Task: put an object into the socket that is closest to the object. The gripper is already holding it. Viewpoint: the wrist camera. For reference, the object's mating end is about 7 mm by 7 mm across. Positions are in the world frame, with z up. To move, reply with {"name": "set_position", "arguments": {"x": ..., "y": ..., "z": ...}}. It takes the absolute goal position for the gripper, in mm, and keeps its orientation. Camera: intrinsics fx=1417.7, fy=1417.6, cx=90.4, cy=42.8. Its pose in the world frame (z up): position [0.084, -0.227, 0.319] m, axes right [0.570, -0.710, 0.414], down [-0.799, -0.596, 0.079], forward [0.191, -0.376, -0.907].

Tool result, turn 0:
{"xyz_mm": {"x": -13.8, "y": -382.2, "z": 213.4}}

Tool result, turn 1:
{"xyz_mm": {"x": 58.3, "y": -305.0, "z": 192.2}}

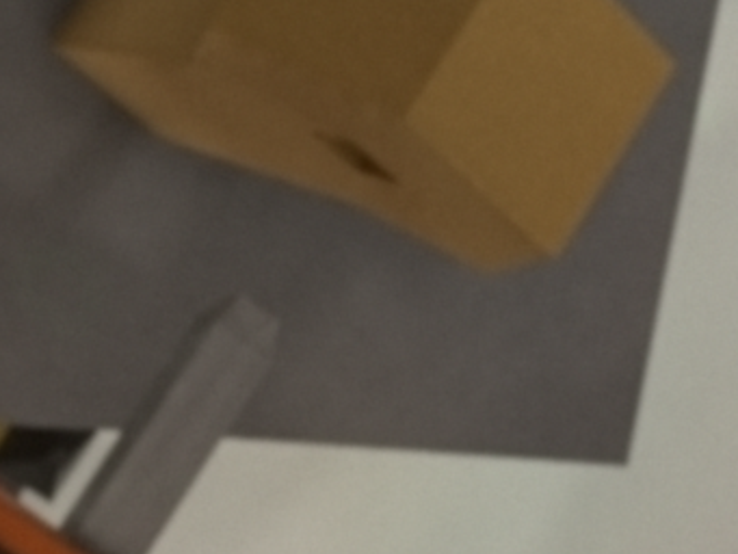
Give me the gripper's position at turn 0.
{"x": -13.8, "y": -382.2, "z": 213.4}
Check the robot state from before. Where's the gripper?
{"x": 58.3, "y": -305.0, "z": 192.2}
